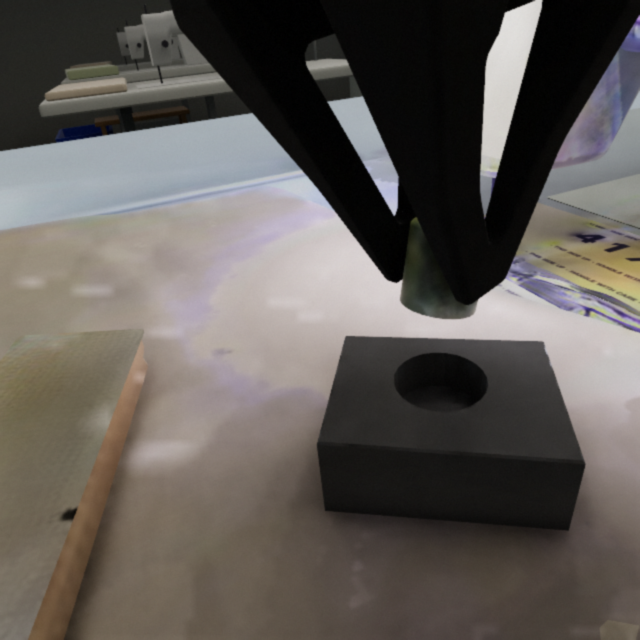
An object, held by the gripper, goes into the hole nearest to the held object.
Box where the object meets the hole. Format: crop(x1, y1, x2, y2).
crop(330, 270, 580, 520)
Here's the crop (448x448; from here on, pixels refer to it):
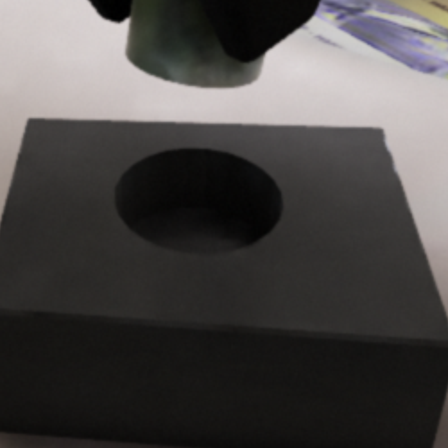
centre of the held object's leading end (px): (192, 60)
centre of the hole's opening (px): (197, 196)
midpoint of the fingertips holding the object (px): (203, 20)
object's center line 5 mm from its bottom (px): (198, 27)

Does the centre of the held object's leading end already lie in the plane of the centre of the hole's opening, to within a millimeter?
no
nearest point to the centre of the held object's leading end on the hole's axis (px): (202, 67)
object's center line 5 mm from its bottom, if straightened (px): (193, 29)
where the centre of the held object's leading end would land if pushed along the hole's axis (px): (187, 188)

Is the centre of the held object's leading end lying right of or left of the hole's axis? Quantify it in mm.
left, 1.5 mm

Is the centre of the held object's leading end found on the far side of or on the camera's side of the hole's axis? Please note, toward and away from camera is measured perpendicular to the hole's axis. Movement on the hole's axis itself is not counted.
far side

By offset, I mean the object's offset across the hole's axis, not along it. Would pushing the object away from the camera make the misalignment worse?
Yes

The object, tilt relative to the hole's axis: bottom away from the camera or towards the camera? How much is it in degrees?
towards, 9 deg
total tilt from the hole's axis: 12 deg
